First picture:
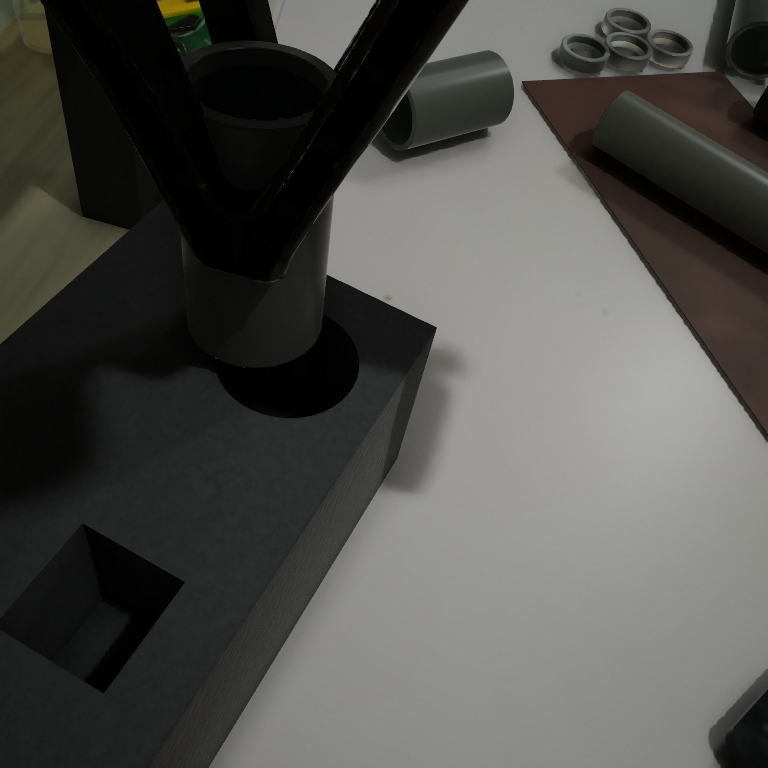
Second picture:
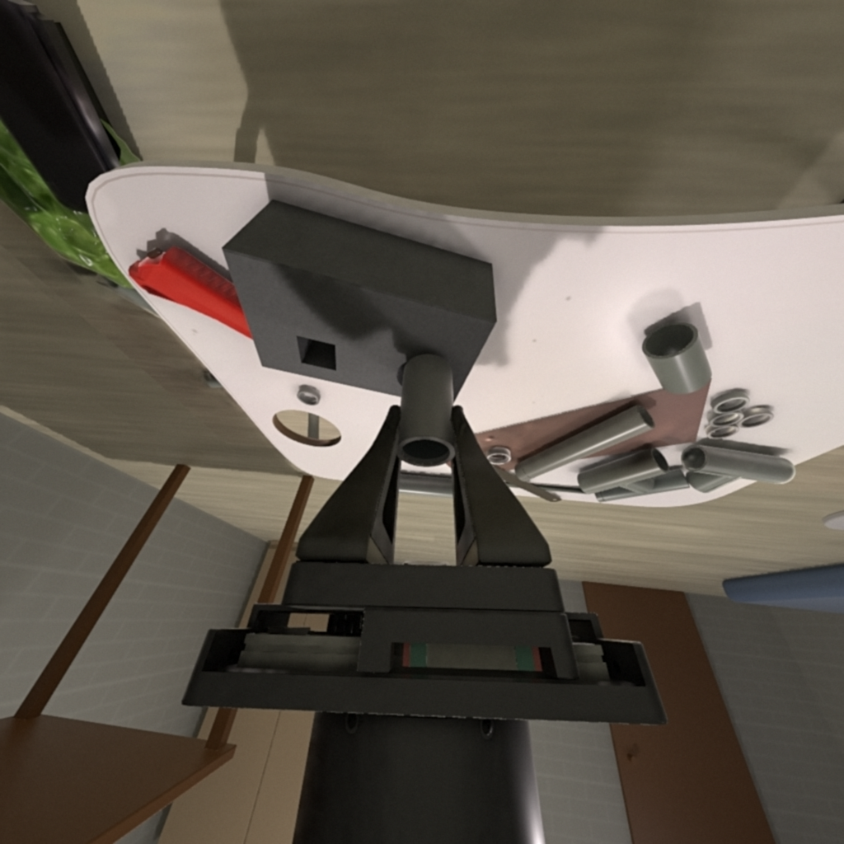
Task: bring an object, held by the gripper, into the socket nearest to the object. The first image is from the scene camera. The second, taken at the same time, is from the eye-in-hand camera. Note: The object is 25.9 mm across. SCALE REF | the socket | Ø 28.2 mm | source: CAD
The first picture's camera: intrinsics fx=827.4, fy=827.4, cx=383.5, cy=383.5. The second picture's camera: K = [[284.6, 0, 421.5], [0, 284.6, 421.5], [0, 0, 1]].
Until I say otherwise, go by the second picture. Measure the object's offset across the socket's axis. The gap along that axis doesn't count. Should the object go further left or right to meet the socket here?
left

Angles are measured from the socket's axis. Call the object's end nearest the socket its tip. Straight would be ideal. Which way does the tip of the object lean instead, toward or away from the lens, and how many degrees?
Away from the lens, 3°

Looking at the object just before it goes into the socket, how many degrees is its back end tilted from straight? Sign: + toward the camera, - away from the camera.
+3°
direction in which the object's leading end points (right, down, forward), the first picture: [-0.12, 0.66, 0.74]
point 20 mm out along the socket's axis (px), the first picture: (294, 288)
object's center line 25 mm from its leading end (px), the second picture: (426, 408)
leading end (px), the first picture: (255, 320)
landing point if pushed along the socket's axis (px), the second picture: (428, 368)

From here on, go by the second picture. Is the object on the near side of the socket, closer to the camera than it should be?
Yes

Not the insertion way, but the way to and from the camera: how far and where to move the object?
9 mm farther from the camera

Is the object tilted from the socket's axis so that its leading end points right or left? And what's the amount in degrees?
left, 3°

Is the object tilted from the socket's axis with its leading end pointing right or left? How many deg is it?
left, 3°
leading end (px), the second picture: (427, 372)
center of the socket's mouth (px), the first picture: (287, 358)
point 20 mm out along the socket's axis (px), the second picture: (417, 405)
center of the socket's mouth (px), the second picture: (420, 378)
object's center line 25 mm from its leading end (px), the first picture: (256, 216)
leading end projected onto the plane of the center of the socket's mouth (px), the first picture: (255, 331)

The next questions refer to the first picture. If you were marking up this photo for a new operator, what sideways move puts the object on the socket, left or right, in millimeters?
Right, 7 mm

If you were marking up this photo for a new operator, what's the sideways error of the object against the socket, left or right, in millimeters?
Left, 7 mm

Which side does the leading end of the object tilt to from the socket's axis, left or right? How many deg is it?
right, 1°
